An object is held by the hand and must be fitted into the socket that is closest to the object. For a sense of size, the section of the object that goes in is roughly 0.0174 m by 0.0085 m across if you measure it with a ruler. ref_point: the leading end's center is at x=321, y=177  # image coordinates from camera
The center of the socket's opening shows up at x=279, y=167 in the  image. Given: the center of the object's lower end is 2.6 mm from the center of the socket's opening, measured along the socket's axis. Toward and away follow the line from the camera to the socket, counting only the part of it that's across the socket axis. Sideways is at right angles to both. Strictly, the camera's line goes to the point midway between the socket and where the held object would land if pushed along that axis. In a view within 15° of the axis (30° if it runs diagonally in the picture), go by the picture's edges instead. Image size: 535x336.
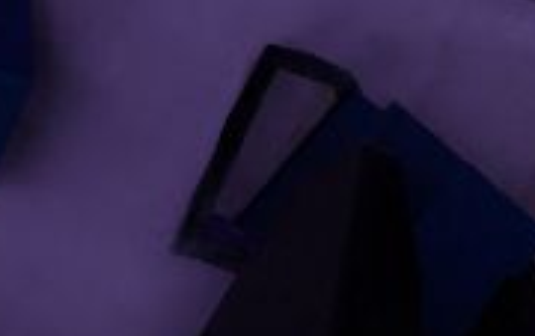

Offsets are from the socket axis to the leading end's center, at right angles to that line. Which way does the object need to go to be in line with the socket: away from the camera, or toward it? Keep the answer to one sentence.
It needs to go toward the camera.

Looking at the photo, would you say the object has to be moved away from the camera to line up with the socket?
No
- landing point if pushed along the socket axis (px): x=311, y=166
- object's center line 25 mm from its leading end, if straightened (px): x=430, y=295
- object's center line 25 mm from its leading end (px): x=429, y=292
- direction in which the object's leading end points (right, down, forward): [-0.34, -0.28, 0.90]

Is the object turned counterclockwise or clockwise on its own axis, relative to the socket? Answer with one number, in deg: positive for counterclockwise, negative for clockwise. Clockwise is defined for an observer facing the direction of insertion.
-17
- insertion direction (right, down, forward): [-0.35, -0.29, 0.89]

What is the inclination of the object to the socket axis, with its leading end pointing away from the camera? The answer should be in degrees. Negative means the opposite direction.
1

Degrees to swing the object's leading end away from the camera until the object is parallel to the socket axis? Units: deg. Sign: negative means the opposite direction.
-1

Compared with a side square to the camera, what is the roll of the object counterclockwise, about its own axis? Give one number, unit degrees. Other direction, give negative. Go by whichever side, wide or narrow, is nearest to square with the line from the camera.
7
